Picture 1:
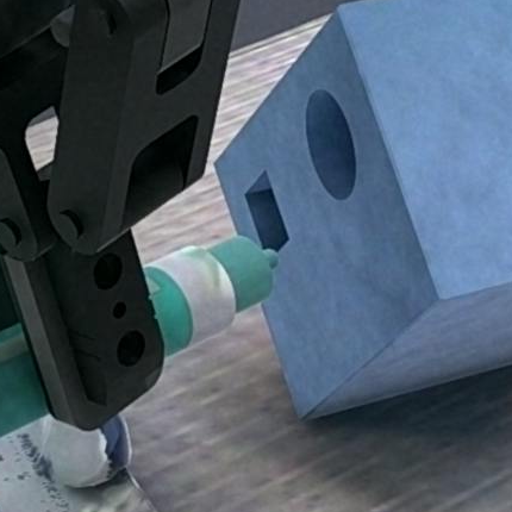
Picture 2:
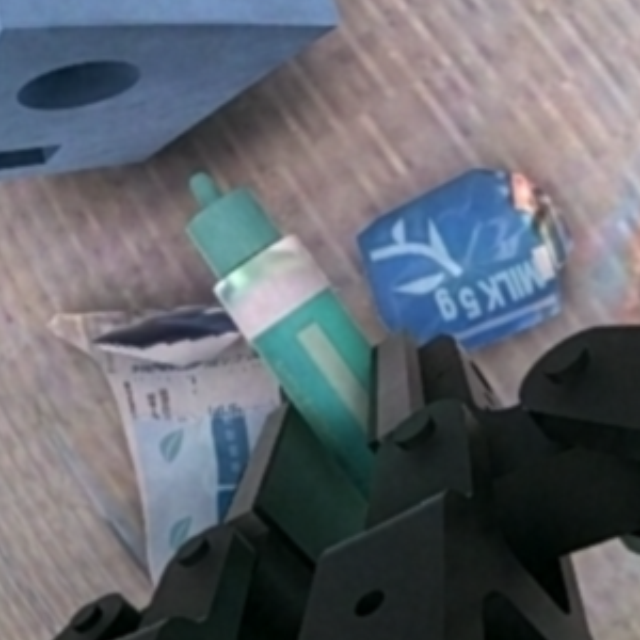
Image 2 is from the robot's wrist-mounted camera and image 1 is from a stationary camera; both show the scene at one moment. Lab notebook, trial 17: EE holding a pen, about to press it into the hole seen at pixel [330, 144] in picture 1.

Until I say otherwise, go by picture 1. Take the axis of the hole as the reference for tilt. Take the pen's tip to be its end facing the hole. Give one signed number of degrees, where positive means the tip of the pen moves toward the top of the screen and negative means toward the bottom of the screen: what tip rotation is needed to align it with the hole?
-8.3
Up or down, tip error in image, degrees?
Up 8.3°
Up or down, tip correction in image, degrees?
Down 8.3°
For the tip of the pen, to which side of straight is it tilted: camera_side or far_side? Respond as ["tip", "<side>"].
["tip", "far_side"]
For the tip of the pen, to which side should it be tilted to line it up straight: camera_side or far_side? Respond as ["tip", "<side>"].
["tip", "camera_side"]
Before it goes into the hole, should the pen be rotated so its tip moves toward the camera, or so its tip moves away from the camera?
It should be rotated so its tip moves toward the camera.
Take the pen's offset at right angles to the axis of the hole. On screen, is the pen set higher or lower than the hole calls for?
lower
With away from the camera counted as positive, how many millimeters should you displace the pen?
4.1 mm
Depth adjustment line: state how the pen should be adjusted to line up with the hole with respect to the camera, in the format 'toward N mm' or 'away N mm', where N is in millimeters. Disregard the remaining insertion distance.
away 4.1 mm
